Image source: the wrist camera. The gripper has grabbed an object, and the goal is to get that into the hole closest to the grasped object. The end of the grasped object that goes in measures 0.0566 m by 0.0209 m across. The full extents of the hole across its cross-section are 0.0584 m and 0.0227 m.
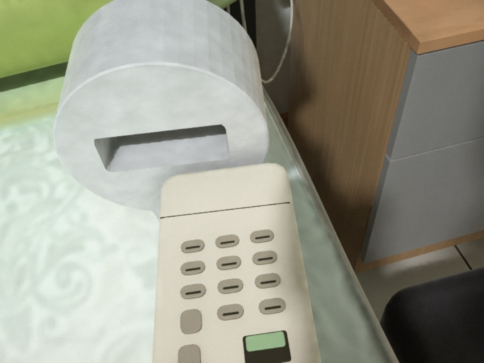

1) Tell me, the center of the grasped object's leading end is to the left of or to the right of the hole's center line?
right

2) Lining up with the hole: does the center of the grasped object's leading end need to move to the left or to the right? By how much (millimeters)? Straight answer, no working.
left, 27.9 mm

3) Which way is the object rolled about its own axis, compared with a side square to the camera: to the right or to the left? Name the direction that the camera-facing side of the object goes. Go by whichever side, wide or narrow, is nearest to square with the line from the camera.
left

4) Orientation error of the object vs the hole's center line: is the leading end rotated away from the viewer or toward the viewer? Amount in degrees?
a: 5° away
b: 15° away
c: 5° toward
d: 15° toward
a

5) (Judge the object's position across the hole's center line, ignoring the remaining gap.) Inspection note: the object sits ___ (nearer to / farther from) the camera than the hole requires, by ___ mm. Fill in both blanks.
Farther from, 12.7 mm

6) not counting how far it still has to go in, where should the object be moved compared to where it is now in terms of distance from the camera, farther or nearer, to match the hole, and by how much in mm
nearer, 12.7 mm

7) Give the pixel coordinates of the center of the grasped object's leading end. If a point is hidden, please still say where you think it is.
(225, 181)

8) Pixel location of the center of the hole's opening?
(163, 149)

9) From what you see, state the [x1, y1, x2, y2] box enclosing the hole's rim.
[91, 123, 230, 172]

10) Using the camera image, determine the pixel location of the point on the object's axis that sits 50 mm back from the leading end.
(231, 271)

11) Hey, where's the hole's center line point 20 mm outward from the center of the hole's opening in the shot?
(162, 183)

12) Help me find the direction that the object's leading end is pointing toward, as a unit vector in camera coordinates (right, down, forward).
[-0.07, -0.71, 0.70]

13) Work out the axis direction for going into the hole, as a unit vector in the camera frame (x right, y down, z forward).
[-0.06, -0.76, 0.64]

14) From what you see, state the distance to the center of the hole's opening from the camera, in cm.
23.9 cm

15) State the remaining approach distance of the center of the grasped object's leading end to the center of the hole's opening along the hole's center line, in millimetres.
8.5 mm

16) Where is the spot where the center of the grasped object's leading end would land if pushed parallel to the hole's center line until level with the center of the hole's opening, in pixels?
(224, 167)
